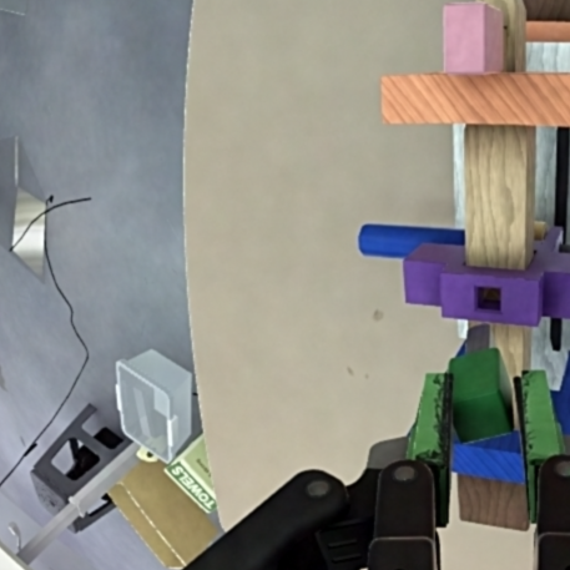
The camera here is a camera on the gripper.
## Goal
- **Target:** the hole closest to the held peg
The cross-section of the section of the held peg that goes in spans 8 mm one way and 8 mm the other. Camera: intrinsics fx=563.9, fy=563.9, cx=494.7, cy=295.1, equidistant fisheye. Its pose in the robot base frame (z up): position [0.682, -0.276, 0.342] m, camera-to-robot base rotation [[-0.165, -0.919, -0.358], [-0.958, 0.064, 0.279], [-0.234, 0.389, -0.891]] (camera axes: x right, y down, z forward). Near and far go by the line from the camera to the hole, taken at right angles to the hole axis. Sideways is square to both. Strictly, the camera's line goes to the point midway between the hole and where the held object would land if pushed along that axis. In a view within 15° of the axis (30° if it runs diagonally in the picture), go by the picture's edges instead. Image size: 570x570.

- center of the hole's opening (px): (488, 299)
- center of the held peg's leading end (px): (481, 330)
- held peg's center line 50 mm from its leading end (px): (479, 414)
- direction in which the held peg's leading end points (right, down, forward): [-0.01, -0.40, 0.92]
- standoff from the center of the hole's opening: 9.4 mm
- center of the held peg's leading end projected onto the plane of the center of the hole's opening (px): (488, 319)
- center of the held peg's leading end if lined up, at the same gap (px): (481, 310)
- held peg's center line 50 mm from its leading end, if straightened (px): (434, 412)
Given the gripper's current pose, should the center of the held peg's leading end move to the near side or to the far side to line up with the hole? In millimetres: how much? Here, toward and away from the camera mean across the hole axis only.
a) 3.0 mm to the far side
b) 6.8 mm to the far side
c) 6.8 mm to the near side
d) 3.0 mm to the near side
c
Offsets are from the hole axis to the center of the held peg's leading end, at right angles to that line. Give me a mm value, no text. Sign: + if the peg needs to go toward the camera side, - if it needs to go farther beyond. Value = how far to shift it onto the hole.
6.8
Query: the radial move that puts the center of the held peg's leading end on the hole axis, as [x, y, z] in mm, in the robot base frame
[7.5, -1.4, 0.0]
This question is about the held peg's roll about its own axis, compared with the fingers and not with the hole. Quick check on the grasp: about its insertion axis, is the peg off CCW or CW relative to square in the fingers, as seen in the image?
CCW
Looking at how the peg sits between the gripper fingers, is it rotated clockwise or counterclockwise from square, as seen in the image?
Counterclockwise
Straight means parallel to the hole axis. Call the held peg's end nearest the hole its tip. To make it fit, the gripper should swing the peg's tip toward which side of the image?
Right
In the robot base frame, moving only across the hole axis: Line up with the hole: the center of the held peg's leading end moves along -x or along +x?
+x
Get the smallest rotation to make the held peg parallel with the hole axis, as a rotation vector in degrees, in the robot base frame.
[-14, 2, 0]
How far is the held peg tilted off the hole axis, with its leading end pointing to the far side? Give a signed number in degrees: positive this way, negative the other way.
6.9
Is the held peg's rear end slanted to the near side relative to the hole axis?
yes
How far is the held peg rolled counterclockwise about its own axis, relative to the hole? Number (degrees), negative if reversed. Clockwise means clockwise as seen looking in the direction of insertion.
16.0
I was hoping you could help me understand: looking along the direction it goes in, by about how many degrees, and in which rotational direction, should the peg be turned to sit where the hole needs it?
16.0° clockwise
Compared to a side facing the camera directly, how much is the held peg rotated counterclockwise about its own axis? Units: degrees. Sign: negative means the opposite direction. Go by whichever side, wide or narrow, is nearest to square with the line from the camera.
18.5
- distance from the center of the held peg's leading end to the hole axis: 7.6 mm
